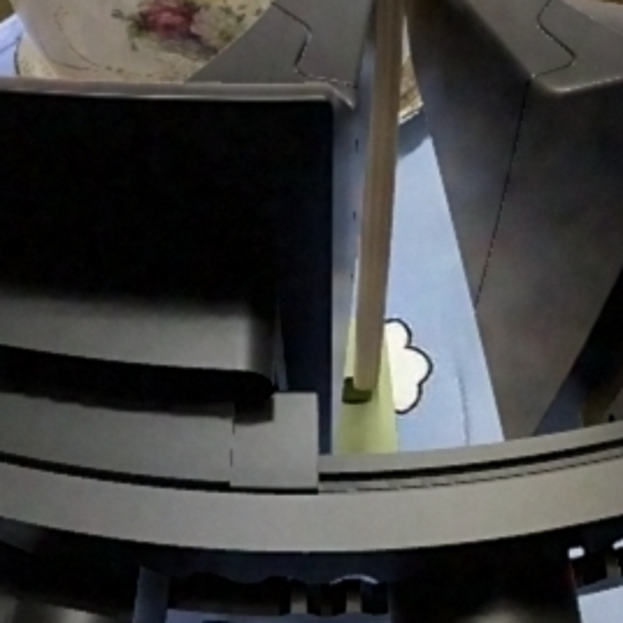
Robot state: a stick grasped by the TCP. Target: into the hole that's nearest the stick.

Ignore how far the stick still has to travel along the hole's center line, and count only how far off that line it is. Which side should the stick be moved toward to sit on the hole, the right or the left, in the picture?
left
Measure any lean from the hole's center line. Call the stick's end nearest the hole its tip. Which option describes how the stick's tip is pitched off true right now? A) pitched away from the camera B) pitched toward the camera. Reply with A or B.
B
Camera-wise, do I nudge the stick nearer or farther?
nearer
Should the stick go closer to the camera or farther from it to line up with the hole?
Closer
